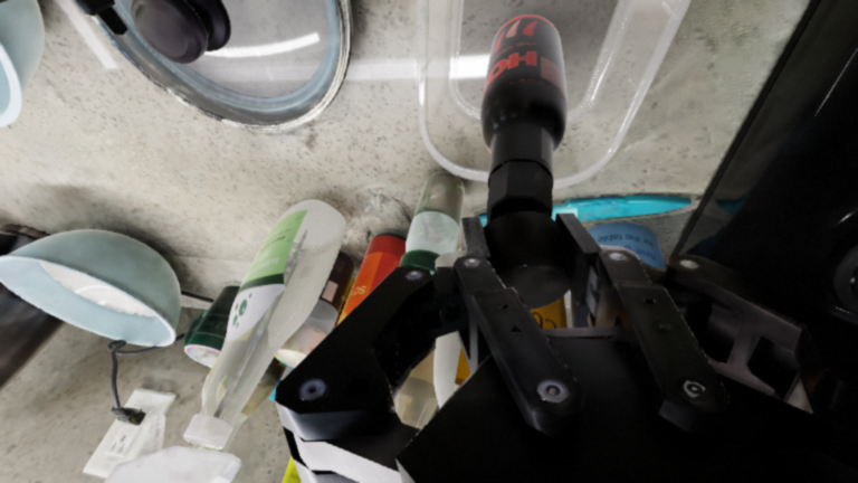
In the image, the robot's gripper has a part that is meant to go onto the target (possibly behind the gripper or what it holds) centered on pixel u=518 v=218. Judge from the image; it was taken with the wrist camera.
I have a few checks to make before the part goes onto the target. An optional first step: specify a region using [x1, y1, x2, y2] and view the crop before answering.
[460, 170, 610, 320]
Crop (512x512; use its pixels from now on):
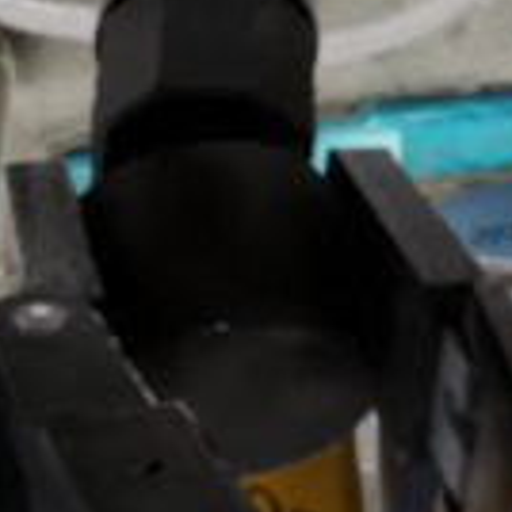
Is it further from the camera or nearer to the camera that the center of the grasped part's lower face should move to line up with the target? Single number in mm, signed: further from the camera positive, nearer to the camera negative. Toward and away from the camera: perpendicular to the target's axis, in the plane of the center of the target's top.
-2
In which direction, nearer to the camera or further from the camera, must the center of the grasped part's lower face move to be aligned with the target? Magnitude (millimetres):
2 mm nearer
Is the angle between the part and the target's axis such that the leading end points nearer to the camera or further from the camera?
Nearer
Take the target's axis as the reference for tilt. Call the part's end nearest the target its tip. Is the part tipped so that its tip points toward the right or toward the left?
Its tip points toward the left.
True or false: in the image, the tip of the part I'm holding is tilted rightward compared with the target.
False
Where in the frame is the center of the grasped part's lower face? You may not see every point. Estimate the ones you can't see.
(192, 235)
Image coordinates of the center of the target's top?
(198, 167)
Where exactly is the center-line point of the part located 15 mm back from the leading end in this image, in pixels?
(213, 334)
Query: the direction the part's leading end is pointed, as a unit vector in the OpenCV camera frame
[-0.02, -0.77, 0.64]
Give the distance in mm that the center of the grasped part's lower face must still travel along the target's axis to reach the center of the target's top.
9 mm
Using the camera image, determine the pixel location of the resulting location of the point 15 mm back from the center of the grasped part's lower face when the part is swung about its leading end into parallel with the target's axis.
(187, 332)
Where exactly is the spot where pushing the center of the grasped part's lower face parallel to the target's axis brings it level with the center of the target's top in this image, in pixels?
(195, 179)
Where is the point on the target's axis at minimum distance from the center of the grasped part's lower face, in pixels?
(195, 223)
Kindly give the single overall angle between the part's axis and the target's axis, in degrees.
11
